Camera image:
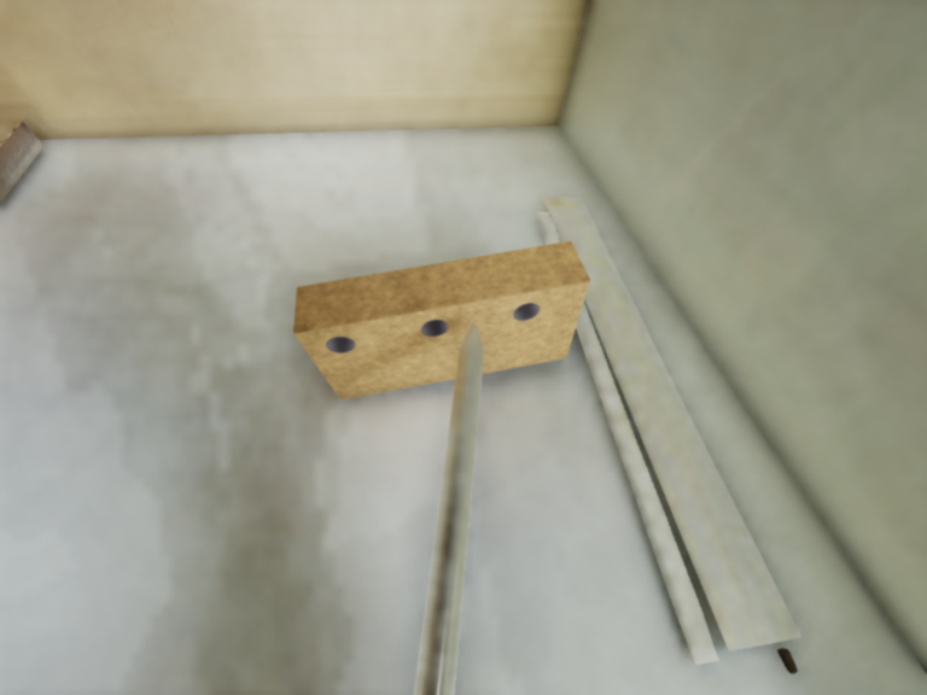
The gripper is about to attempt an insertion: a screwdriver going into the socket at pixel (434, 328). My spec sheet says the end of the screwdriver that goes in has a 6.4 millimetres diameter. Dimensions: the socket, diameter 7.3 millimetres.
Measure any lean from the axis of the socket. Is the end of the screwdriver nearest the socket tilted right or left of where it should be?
right

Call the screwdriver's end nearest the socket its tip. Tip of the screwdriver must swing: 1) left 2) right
1

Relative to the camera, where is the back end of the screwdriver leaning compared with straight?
Toward the camera

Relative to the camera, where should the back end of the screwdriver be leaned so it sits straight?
Away from the camera

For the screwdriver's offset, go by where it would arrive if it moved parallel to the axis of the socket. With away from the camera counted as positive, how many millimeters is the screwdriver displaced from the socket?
-6 mm

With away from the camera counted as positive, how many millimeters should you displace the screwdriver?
6 mm

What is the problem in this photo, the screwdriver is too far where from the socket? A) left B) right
B

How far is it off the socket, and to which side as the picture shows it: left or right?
11 mm to the right

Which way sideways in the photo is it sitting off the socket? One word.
right
